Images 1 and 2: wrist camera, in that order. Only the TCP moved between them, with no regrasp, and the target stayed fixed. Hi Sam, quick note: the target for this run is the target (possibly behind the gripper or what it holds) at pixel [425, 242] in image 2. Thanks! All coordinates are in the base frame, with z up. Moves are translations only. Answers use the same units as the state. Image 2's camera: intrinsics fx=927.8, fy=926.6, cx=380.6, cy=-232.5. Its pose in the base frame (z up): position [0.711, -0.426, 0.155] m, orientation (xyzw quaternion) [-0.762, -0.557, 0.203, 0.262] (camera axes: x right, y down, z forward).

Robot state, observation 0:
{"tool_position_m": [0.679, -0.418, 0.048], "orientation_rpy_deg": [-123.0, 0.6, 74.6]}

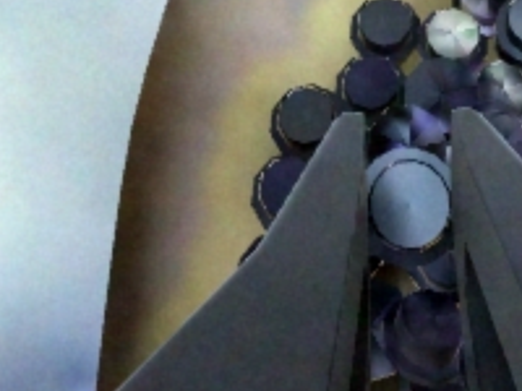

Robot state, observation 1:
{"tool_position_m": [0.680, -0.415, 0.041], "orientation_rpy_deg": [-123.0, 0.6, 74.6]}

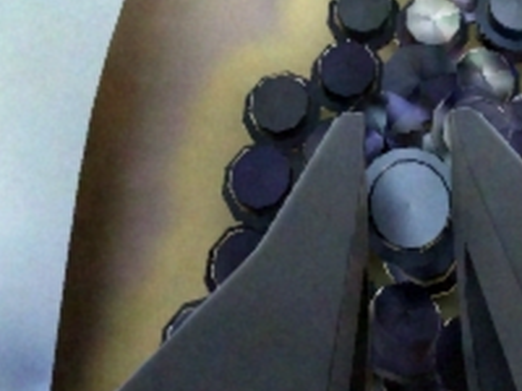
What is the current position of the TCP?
[0.680, -0.415, 0.041]
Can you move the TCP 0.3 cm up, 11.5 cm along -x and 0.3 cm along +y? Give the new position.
[0.565, -0.412, 0.044]
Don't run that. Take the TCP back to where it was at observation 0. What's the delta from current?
[-0.001, -0.003, 0.007]
